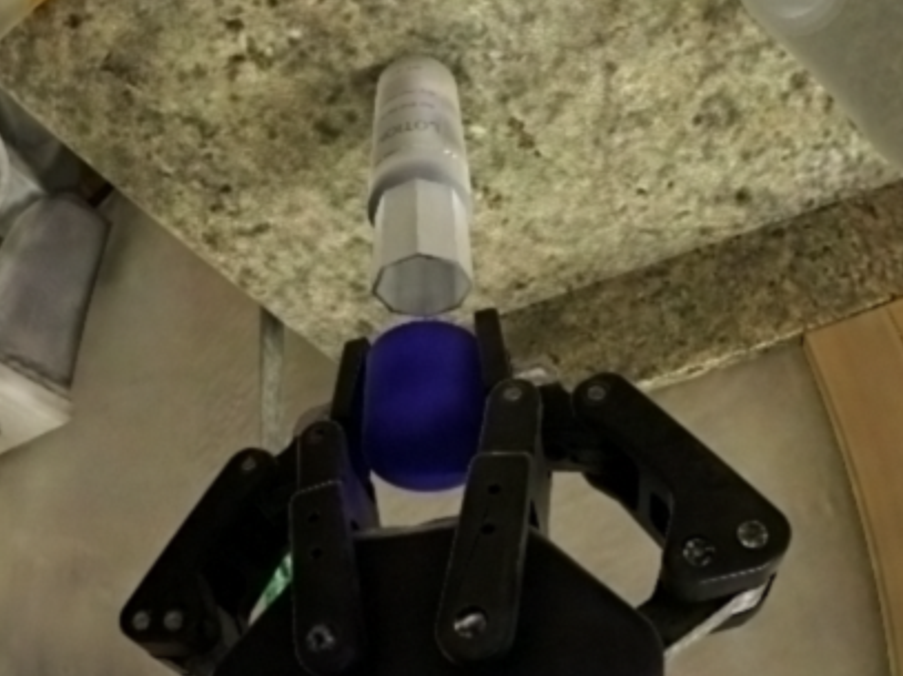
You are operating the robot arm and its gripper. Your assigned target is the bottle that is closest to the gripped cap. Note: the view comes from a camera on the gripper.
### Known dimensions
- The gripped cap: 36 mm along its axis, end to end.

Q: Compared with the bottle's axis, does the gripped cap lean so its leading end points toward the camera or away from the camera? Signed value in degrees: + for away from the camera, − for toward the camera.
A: 13
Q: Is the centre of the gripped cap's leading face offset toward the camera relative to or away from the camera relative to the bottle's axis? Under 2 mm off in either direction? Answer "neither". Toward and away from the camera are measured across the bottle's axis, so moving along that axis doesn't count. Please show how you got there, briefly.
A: Leading end at (426, 365), bottle at (422, 288)
Gap along the axis ≈ 17.5 mm
Pushed straight on, it lands at (425, 318)
Its miss has a component of 29.9 px away from the camera
Scale that way ≈ 2.0 px/mm
Offset = 29.9 / 2.0 = 15.0 mm
Final answer: Away
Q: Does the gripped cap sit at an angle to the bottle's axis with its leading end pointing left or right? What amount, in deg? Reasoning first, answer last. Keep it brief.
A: Leading end at (426, 365)
30 mm back along its center line: (429, 447)
If it were straight, that would be at (430, 459)
The difference has a component of 0.3 px left
At about 3.75 px/mm, that's 0.3 / 3.75 = 0.1 mm
Its tail end leans asin(0.1 / 30) = 0° that way
Final answer: 0 degrees
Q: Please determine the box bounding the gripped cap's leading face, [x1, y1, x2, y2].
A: [366, 320, 486, 404]
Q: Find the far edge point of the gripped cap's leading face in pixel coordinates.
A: (428, 404)
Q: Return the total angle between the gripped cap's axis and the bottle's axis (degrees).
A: 13 degrees
